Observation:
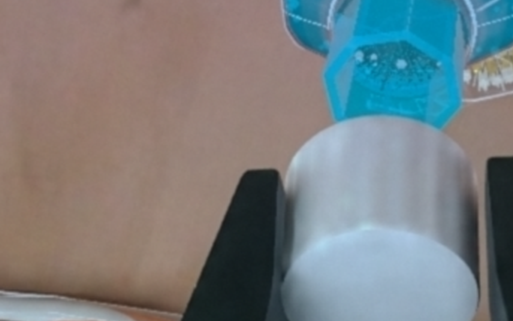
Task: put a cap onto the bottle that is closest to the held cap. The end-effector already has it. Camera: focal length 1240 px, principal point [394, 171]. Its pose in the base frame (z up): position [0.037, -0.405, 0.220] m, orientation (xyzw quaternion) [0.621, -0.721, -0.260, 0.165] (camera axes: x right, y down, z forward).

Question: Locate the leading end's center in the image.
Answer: [381, 187]
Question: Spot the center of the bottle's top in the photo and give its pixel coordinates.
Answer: [392, 90]
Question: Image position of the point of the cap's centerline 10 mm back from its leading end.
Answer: [380, 247]
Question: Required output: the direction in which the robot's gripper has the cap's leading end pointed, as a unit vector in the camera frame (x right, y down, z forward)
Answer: [0.00, -0.67, 0.74]
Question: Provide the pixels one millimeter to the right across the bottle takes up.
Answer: 7.8
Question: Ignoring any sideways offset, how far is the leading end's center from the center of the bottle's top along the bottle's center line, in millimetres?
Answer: 15 mm
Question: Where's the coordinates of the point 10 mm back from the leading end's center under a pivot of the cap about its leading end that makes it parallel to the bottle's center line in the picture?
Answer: [373, 239]
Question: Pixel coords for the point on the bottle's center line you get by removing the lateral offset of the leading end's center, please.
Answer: [382, 156]
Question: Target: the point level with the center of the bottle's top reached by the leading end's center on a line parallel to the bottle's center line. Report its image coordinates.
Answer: [392, 120]
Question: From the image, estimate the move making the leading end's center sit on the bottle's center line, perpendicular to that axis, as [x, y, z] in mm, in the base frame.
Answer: [4.6, -0.9, 0.0]
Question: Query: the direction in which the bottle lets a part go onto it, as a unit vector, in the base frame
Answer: [0.00, 0.00, -1.00]
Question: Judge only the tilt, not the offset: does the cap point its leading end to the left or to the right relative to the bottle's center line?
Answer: Left
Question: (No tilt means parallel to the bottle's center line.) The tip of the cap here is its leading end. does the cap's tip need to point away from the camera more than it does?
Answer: yes
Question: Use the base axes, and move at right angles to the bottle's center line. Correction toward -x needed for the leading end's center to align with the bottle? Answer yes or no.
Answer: No
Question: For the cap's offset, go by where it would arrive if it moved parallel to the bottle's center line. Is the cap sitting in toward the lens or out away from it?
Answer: out
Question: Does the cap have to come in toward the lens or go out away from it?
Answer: in
